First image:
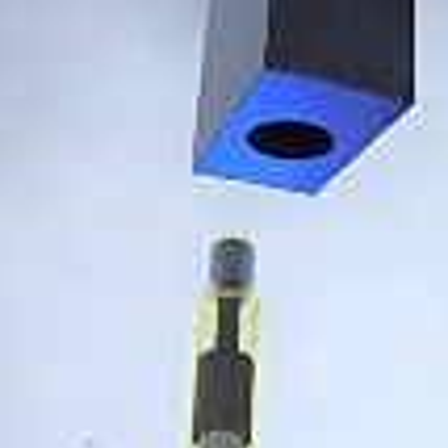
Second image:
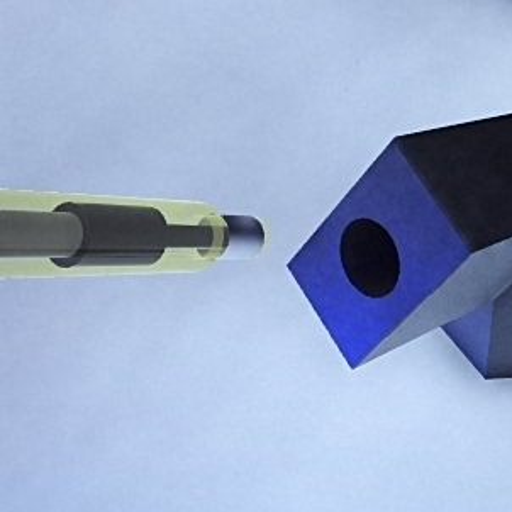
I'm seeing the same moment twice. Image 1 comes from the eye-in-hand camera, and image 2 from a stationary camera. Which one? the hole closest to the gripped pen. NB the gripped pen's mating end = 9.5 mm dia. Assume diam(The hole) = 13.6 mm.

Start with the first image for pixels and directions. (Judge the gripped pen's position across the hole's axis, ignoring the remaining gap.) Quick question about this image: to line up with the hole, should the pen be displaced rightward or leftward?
It should be displaced rightward.
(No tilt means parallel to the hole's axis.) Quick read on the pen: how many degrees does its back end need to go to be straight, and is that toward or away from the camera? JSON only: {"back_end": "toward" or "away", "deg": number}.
{"back_end": "away", "deg": 18}
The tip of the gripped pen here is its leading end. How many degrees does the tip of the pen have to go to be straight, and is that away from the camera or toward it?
18°, toward the camera
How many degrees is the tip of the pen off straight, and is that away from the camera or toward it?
18°, away from the camera
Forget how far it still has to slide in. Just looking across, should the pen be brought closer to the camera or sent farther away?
farther away
